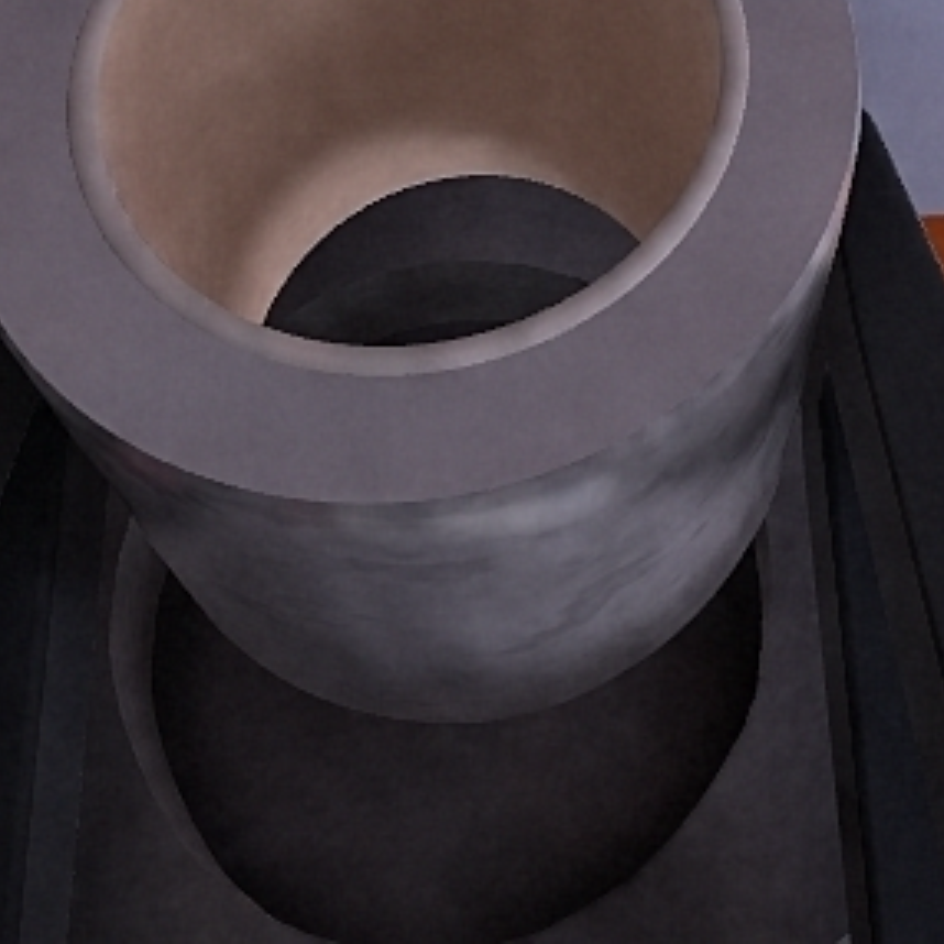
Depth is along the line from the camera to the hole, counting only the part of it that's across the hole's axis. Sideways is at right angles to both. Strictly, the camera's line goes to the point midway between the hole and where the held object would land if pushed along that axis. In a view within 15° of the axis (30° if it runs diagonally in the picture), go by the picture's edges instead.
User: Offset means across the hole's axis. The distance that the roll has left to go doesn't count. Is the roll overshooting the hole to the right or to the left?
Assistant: right
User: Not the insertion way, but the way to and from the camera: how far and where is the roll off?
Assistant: 5.8 mm too far from the camera
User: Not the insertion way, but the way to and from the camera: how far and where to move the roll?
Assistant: 5.8 mm closer to the camera
